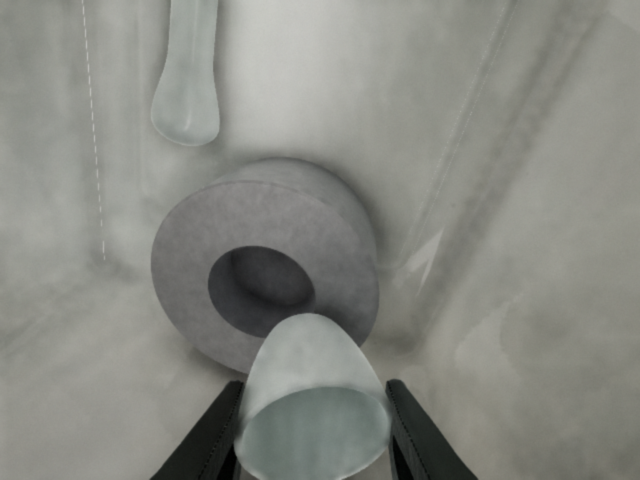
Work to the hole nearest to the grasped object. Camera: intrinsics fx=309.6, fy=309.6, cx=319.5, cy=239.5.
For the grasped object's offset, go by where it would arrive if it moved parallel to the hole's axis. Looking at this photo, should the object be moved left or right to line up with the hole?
It should be moved left.

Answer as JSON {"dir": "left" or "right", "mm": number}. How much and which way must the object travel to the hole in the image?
{"dir": "left", "mm": 21.5}
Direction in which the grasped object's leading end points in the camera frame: [-0.14, -0.42, 0.90]

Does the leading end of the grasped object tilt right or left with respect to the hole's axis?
Left

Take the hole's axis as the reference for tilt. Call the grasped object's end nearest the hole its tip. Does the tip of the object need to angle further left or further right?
Further right
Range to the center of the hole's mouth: 12.1 cm
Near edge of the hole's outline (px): (275, 249)
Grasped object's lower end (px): (304, 341)
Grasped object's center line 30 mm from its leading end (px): (314, 414)

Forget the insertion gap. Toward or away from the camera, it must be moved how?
Toward the camera
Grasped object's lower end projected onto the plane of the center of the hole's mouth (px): (306, 332)
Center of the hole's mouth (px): (261, 295)
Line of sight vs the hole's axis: 39.3 deg
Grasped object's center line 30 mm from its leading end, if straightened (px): (286, 414)
